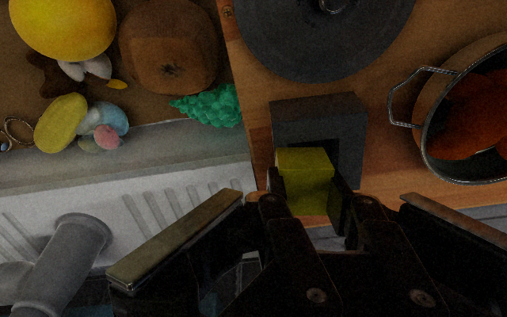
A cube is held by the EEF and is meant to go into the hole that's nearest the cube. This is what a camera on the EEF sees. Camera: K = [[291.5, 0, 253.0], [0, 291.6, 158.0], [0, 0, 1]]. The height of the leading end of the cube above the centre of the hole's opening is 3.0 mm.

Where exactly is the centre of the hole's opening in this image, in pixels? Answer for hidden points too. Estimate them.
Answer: (313, 162)

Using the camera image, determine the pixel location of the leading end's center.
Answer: (297, 168)

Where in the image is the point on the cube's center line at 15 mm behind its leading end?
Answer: (301, 181)

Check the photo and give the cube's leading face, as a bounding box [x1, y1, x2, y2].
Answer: [274, 147, 323, 188]

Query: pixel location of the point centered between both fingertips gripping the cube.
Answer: (301, 180)

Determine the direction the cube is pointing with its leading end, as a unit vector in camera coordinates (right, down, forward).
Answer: [0.00, -0.45, 0.89]

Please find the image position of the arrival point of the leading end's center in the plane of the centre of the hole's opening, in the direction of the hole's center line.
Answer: (297, 165)

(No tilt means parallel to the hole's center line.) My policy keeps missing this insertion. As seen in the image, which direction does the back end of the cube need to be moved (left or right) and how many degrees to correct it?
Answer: Left, 2 degrees

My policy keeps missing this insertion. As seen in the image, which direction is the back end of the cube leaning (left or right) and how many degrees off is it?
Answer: Right, 2 degrees

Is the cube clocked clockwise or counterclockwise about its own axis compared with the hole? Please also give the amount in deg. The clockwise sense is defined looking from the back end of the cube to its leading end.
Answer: 7° clockwise

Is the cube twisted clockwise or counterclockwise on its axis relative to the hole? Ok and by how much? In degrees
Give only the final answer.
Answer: 7° clockwise

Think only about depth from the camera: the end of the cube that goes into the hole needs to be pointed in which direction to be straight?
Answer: Toward the camera

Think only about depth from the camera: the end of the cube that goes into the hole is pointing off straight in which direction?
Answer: Away from the camera

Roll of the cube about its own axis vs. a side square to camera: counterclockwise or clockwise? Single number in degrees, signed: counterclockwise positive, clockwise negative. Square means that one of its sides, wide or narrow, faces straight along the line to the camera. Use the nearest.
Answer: -18

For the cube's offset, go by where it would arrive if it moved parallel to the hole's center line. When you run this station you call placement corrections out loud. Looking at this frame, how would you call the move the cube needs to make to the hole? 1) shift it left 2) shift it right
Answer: 2
